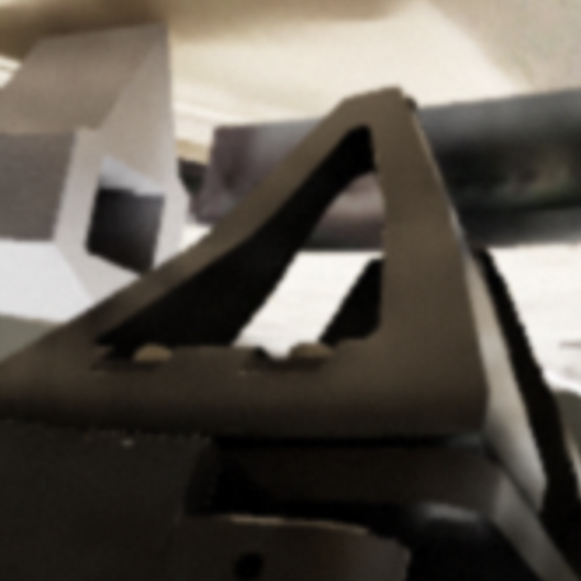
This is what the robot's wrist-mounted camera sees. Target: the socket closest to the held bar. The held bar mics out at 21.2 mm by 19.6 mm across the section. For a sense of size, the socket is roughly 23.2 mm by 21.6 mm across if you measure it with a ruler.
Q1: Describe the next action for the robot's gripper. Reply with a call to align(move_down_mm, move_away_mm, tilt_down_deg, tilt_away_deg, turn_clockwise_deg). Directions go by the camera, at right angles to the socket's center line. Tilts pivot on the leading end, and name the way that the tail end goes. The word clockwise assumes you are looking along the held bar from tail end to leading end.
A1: align(5.5, 4.2, 0, 4, -1)
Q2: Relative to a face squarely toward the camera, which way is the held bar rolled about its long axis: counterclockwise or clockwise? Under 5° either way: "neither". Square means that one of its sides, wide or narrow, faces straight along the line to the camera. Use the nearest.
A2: Clockwise
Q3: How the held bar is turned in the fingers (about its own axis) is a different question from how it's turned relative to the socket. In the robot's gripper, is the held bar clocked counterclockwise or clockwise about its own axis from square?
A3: Counterclockwise
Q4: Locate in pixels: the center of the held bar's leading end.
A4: (237, 191)
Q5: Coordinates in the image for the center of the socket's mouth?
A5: (127, 218)
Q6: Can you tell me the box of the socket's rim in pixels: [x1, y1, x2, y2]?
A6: [83, 152, 167, 280]
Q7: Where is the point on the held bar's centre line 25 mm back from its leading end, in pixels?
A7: (351, 186)
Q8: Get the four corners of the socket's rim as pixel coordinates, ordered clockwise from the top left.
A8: (104, 152), (167, 189), (150, 280), (83, 251)
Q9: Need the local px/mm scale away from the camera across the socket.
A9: 3.0
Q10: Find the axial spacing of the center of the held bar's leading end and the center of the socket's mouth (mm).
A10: 30 mm
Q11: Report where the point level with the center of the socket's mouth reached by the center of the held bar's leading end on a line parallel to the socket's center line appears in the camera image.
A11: (114, 193)
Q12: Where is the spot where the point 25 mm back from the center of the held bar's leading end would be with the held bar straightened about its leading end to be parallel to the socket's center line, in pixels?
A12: (356, 186)
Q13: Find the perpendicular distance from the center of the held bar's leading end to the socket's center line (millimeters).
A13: 7 mm
